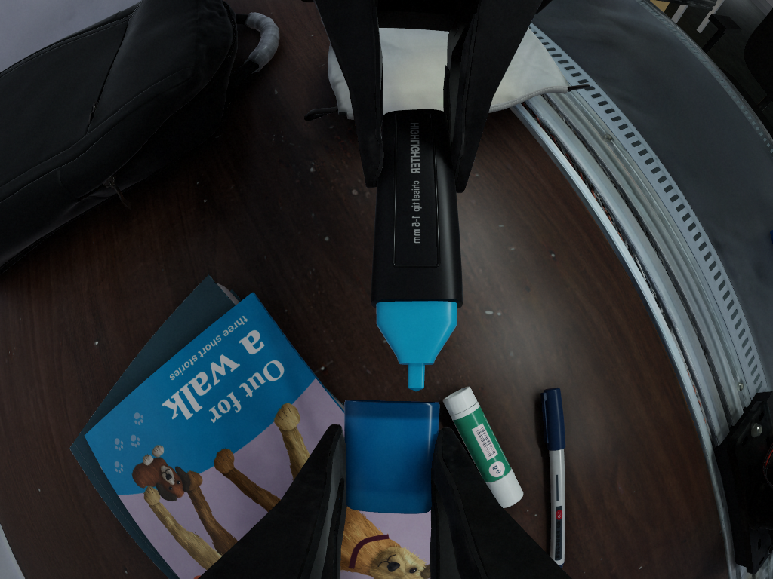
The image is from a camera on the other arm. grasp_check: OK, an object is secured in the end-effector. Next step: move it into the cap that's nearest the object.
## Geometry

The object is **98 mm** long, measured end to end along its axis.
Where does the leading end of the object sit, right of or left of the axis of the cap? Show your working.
Leading end at (415, 391), cap at (392, 401)
Gap along the axis ≈ 3.1 mm
Pushed straight in, it lands at (415, 402)
Its miss has a component of 23.3 px right
Scale that way ≈ 3.51 px/mm
Offset = 23.3 / 3.51 = 6.6 mm
So: Right

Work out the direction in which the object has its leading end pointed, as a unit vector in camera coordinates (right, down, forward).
[-0.03, 0.96, -0.28]

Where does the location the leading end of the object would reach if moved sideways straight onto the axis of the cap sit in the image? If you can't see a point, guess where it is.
(392, 391)

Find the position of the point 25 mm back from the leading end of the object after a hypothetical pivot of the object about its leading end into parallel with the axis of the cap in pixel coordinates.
(417, 306)
